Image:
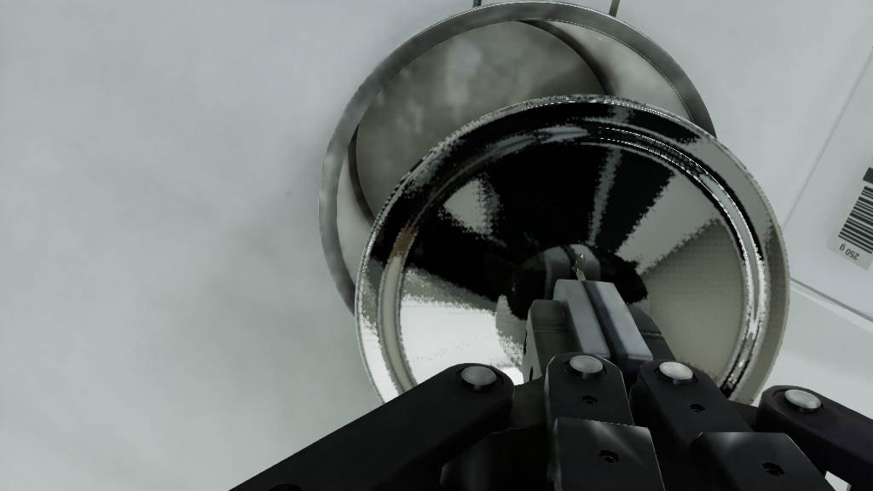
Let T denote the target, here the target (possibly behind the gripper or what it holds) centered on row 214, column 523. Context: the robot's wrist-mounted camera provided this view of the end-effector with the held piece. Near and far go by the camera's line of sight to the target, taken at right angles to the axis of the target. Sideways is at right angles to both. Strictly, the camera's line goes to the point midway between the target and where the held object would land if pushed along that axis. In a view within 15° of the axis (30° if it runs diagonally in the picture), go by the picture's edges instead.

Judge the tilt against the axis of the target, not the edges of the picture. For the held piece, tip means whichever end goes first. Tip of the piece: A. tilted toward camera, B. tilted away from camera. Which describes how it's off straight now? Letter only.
B
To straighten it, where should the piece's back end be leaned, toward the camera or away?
It should be leaned away from the camera.
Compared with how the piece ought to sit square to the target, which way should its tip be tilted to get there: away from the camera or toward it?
Toward it
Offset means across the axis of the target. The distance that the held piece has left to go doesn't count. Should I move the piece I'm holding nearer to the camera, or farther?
I should move it nearer.
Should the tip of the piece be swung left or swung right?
It should be swung left.
